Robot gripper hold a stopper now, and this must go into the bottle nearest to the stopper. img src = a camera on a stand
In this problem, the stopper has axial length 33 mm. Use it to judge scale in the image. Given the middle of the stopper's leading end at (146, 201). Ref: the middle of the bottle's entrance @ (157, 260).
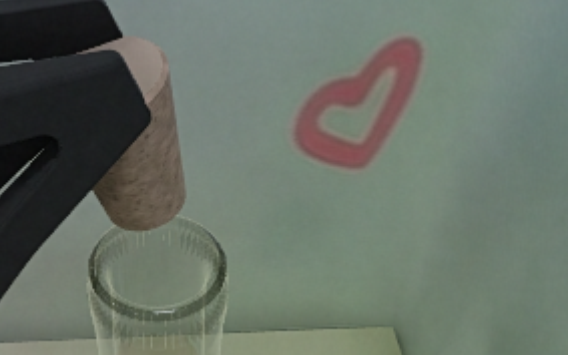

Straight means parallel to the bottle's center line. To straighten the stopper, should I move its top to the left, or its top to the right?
Top to the right
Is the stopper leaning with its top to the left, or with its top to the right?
Top to the left
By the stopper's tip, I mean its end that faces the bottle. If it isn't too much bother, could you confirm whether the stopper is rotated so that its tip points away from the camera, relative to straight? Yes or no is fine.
Yes
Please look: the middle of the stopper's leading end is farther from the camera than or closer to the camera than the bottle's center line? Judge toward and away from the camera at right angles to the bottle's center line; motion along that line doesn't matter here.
farther
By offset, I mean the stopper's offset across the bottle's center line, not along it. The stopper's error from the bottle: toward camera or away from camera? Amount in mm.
Away from camera, 11.6 mm.
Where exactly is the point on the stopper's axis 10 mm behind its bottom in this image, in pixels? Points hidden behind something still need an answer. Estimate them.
(134, 168)
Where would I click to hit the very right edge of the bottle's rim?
(213, 258)
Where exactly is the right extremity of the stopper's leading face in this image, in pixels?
(187, 194)
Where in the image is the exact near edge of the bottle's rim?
(159, 305)
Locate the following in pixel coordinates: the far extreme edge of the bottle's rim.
(155, 220)
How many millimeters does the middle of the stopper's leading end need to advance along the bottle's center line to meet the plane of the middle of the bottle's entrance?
5.0 mm
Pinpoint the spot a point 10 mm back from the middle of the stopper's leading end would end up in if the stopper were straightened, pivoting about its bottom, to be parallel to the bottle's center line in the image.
(144, 165)
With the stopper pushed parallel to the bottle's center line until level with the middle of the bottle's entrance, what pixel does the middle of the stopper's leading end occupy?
(147, 218)
